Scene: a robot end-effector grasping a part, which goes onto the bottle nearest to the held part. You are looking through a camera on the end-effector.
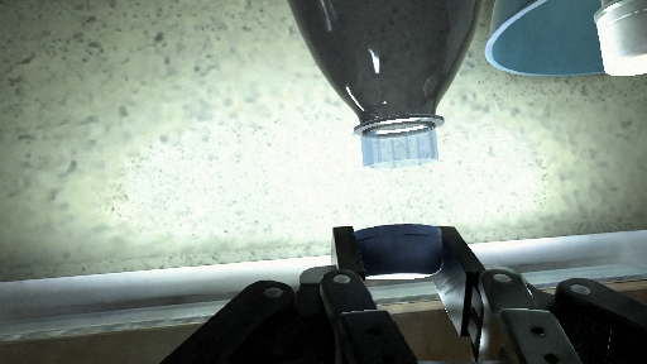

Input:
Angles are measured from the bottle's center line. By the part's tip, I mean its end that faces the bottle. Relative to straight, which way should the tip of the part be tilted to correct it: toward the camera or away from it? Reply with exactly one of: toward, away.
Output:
toward
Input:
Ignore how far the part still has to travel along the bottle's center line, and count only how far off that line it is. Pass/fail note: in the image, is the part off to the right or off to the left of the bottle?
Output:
Off to the left
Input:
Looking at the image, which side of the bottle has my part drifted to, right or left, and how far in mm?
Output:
Left, 4.4 mm
